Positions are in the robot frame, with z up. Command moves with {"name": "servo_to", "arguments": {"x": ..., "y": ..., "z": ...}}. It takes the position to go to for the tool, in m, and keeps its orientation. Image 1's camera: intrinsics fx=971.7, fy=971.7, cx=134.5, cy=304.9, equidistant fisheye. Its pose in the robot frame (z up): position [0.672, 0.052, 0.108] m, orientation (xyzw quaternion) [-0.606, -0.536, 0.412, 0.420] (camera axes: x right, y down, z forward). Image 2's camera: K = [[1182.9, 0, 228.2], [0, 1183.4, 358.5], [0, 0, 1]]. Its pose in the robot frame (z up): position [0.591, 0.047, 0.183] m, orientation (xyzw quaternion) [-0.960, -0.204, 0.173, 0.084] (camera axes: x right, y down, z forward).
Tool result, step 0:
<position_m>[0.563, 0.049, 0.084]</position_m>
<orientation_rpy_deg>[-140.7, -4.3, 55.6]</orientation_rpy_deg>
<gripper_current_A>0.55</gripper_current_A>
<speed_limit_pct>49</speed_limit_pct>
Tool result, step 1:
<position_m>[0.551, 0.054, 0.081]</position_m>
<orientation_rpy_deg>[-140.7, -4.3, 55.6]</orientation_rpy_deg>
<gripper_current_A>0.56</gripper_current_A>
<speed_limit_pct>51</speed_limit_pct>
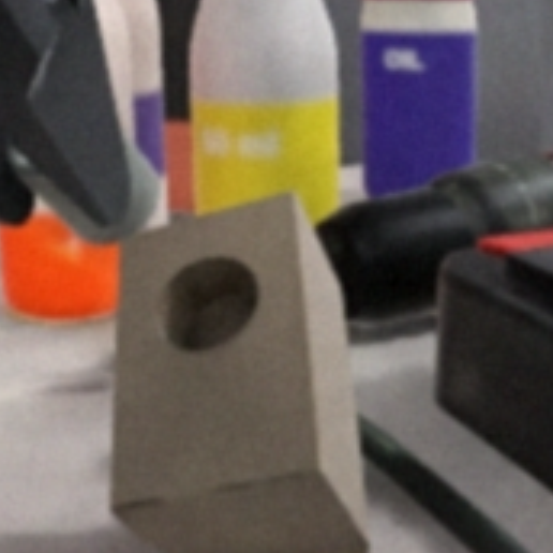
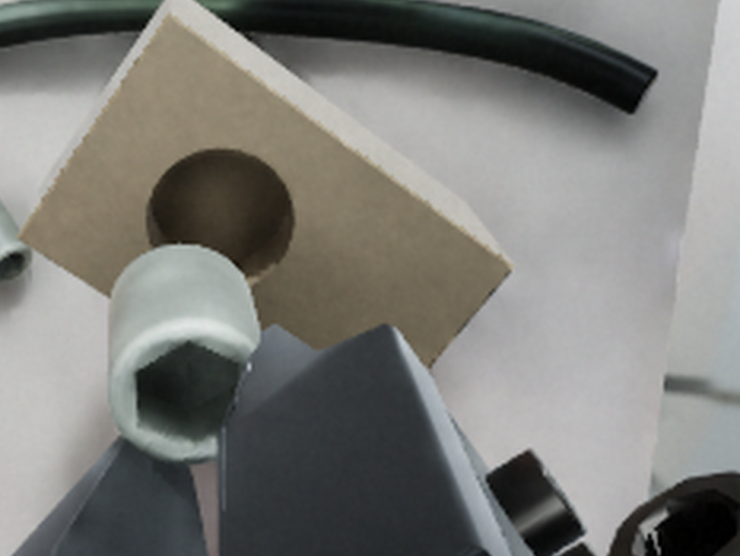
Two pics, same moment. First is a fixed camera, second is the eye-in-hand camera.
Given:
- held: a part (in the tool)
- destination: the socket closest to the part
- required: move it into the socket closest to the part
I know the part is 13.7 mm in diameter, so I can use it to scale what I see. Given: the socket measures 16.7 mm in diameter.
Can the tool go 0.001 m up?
{"name": "servo_to", "arguments": {"x": 0.551, "y": 0.054, "z": 0.082}}
